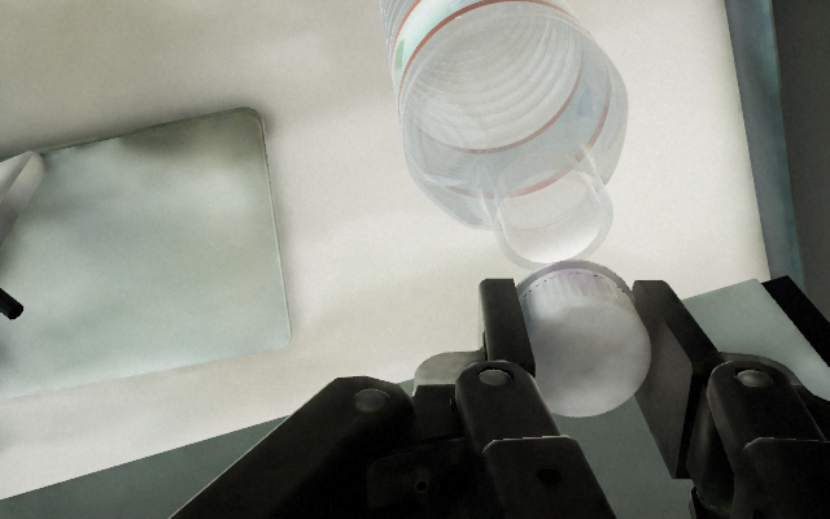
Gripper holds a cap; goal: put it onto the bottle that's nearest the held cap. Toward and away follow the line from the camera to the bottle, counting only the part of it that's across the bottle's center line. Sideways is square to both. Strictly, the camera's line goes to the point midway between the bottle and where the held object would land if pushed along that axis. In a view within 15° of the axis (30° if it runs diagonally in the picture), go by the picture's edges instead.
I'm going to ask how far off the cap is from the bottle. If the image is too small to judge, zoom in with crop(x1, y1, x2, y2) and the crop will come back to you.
crop(380, 130, 710, 460)
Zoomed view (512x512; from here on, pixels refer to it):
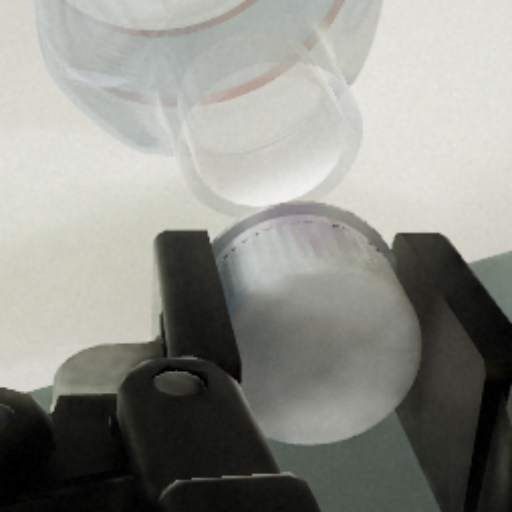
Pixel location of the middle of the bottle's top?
(270, 143)
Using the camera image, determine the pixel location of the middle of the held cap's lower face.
(293, 296)
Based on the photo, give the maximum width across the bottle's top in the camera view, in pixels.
159 px
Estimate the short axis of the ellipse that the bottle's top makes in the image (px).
126 px
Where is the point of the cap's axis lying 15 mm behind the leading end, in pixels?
(314, 352)
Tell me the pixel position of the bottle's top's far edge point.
(292, 200)
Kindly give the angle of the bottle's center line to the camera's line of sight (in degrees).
35.6 deg
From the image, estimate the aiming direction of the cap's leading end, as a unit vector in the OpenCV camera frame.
[0.00, -0.38, 0.92]
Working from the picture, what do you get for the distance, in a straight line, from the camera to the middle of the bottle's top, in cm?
18.8 cm
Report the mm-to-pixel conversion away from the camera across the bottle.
5.7
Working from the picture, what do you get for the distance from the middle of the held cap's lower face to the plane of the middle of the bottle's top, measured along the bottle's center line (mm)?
25.2 mm
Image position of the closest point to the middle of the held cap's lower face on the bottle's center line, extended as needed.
(315, 249)
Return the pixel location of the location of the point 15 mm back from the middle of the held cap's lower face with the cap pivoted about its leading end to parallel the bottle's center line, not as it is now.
(324, 374)
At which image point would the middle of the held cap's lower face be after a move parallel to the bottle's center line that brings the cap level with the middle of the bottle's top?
(251, 187)
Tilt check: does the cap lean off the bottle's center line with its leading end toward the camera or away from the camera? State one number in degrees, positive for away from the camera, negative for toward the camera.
13.7
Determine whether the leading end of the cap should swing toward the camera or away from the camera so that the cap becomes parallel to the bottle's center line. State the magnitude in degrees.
toward, 13.7 deg
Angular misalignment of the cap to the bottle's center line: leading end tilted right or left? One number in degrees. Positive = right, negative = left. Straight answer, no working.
0.1
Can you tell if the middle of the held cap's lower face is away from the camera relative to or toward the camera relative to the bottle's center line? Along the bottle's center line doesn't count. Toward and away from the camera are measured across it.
away
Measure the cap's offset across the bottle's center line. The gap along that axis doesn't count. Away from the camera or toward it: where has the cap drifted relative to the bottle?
Away from it
